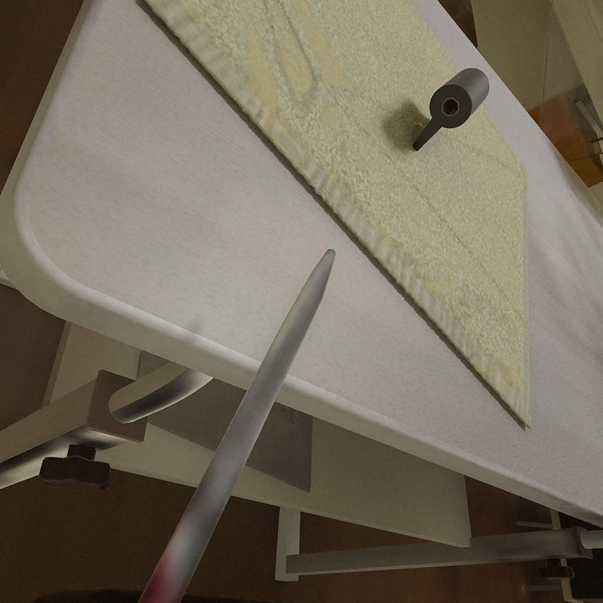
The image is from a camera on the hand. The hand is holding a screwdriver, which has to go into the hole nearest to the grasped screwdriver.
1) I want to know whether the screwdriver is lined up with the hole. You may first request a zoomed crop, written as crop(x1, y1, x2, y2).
crop(230, 30, 520, 320)
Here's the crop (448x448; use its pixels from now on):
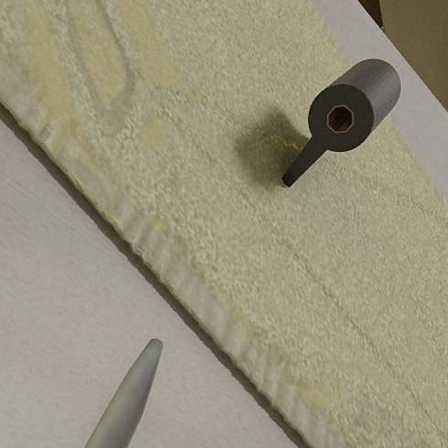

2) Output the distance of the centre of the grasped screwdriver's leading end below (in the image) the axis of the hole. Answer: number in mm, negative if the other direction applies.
2.6

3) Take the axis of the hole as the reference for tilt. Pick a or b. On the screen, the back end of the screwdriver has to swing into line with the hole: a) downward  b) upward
b

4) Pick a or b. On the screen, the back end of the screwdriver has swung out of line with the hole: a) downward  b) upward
a

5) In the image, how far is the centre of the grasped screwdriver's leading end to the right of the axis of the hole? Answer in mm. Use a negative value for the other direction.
5.8

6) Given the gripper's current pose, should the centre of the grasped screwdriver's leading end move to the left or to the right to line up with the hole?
Left

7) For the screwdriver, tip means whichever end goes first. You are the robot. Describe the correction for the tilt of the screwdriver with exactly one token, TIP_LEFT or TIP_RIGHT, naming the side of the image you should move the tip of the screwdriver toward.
TIP_RIGHT

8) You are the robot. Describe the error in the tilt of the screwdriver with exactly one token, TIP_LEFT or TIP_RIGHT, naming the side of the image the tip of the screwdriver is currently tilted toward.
TIP_LEFT

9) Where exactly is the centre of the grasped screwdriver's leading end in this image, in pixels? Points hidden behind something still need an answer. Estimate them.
(157, 343)

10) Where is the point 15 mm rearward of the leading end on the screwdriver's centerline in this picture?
(128, 398)

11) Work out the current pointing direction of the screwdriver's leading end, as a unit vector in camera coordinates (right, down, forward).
[0.35, -0.67, 0.66]

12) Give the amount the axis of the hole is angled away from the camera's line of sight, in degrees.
17

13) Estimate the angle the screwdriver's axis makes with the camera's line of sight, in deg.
43

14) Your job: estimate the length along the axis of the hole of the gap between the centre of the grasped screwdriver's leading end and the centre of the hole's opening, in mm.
165.0

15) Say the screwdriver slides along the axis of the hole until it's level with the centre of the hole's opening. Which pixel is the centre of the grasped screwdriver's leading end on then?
(356, 129)

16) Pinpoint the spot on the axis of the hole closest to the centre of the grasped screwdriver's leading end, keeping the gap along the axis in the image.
(127, 323)
